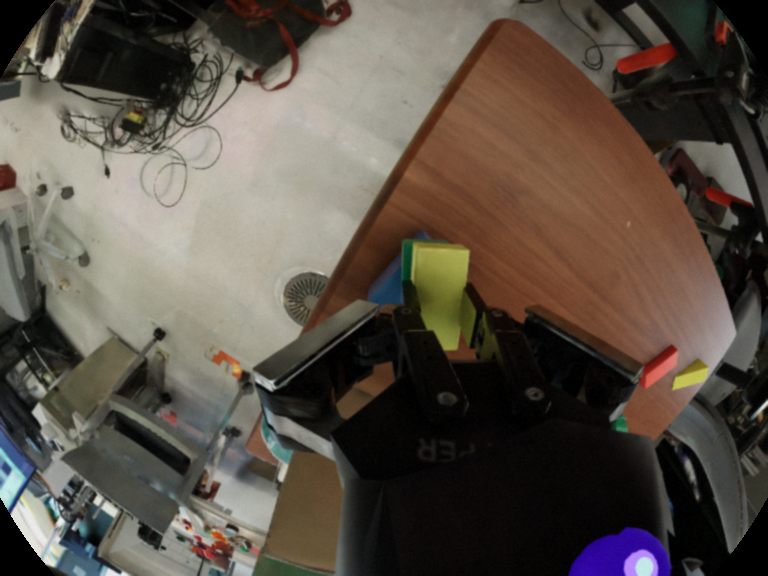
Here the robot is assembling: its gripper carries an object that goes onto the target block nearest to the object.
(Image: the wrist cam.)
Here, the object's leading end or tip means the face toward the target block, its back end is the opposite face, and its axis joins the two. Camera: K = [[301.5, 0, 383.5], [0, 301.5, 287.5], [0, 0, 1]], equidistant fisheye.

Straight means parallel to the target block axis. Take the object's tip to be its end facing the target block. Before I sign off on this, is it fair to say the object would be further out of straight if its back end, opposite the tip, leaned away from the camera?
No

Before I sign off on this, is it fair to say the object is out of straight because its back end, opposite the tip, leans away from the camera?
No

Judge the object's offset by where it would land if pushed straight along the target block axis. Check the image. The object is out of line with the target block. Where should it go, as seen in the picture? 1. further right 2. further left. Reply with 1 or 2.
2

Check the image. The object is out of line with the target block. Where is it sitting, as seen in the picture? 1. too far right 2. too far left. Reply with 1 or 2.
1

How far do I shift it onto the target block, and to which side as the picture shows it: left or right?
5.1 mm to the left

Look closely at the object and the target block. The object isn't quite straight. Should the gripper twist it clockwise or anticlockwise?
anticlockwise

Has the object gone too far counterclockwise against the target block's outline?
No
